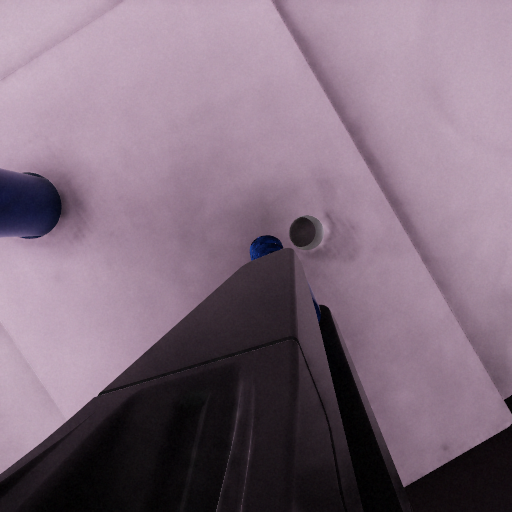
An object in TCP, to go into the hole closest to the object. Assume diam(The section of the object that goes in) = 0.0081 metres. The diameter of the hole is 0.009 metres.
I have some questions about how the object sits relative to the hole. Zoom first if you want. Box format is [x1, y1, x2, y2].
[190, 170, 390, 370]
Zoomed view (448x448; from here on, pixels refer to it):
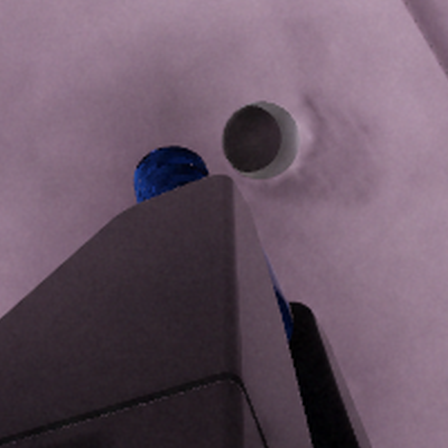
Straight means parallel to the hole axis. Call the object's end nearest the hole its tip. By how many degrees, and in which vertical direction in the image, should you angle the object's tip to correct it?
25° down
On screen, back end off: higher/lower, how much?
Lower, 25°
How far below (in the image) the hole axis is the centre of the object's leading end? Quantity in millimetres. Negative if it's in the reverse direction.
3.8
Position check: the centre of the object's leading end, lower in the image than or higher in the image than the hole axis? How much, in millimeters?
3.8 mm lower
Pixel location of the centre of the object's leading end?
[169, 176]
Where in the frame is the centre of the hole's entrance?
[261, 140]
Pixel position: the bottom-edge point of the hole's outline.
[260, 178]
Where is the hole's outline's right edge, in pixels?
[299, 140]
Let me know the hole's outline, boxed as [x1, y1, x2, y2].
[223, 102, 299, 178]
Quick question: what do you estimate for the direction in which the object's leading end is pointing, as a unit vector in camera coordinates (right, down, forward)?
[-0.12, -0.48, 0.87]
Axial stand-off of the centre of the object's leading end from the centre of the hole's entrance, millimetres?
Unclear when looking along the axis: roughly 0 to 11 mm. A side view would help.
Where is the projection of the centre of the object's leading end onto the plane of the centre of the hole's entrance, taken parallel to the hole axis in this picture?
[167, 172]
